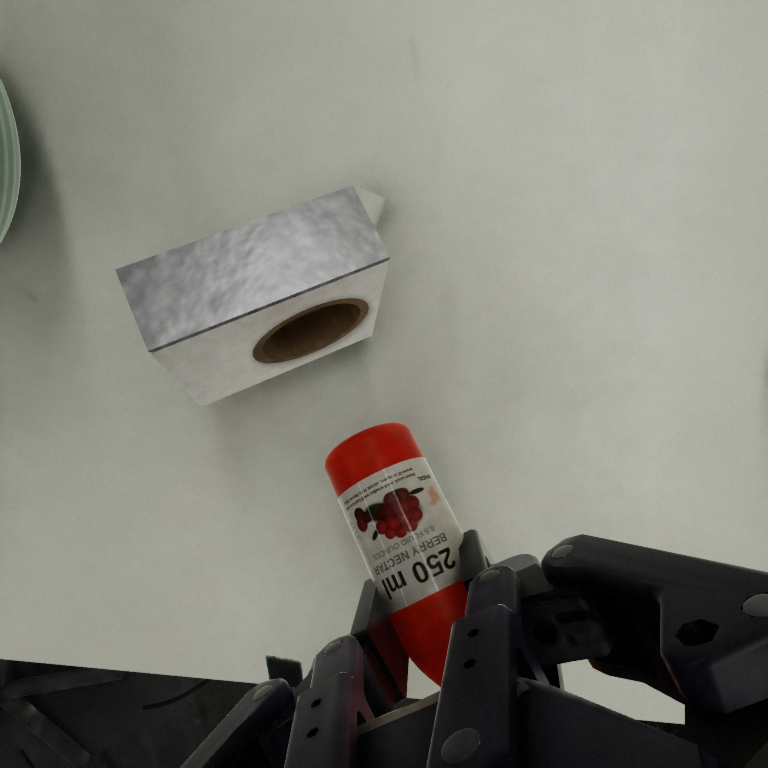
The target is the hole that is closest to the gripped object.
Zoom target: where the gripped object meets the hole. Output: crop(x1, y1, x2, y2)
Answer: crop(190, 230, 650, 690)
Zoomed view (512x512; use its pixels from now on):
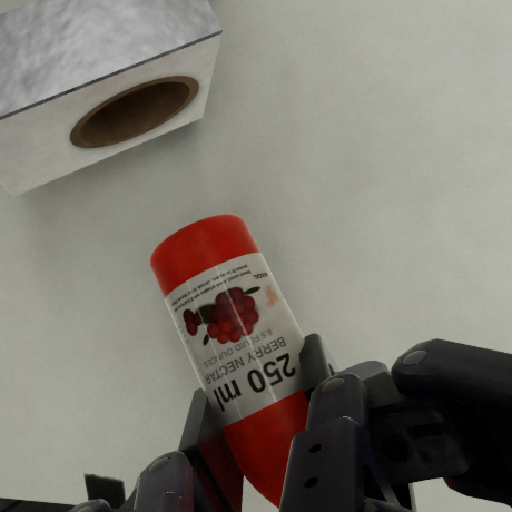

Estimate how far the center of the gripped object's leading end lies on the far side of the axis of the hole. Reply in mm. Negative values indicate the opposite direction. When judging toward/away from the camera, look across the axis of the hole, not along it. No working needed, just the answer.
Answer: 23.0

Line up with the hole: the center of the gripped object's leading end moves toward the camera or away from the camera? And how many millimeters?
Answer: toward, 23.0 mm

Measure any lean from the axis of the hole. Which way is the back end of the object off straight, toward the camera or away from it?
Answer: Toward the camera, by 9°.

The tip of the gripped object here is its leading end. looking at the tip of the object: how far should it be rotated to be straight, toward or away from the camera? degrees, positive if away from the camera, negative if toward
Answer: -9°
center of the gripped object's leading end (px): (193, 235)
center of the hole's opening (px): (135, 114)
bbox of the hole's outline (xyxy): [80, 81, 189, 143]
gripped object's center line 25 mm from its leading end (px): (229, 309)

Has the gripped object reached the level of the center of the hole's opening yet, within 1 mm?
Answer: no
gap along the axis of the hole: 35.0 mm
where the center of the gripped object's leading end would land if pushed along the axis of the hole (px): (146, 135)
